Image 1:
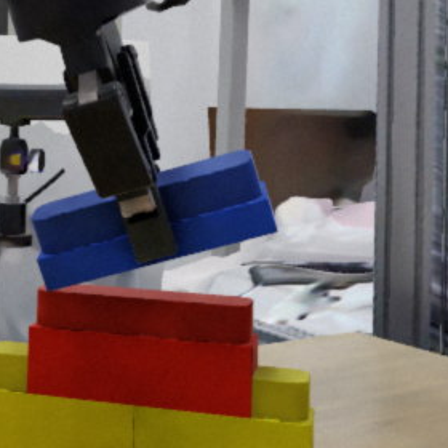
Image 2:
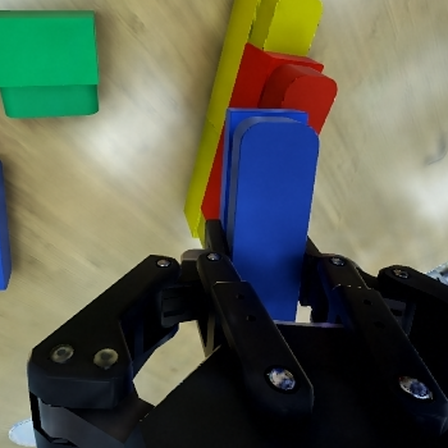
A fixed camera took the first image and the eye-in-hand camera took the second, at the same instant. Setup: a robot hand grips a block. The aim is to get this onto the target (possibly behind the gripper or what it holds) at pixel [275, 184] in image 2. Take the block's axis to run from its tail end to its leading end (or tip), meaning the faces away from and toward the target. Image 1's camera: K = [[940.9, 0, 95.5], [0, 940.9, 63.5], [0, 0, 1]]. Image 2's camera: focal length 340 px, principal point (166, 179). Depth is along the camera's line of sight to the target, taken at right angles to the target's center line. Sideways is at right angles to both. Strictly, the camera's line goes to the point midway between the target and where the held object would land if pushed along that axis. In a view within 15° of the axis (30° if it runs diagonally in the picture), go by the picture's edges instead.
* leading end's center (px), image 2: (249, 235)
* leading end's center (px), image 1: (161, 251)
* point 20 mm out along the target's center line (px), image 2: (292, 205)
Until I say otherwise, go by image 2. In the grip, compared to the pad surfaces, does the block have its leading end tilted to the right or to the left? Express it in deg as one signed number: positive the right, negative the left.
-0.2
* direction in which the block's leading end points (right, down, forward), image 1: [0.30, 0.94, 0.14]
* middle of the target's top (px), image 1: (143, 293)
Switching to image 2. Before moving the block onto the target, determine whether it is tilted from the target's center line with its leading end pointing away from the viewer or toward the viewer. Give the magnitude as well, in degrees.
away, 22.2°
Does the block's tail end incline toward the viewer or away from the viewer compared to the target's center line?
toward
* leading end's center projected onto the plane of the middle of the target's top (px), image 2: (231, 203)
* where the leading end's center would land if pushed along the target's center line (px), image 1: (160, 303)
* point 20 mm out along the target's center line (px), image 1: (144, 258)
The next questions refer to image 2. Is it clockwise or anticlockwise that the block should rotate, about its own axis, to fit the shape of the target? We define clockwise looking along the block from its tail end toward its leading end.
clockwise
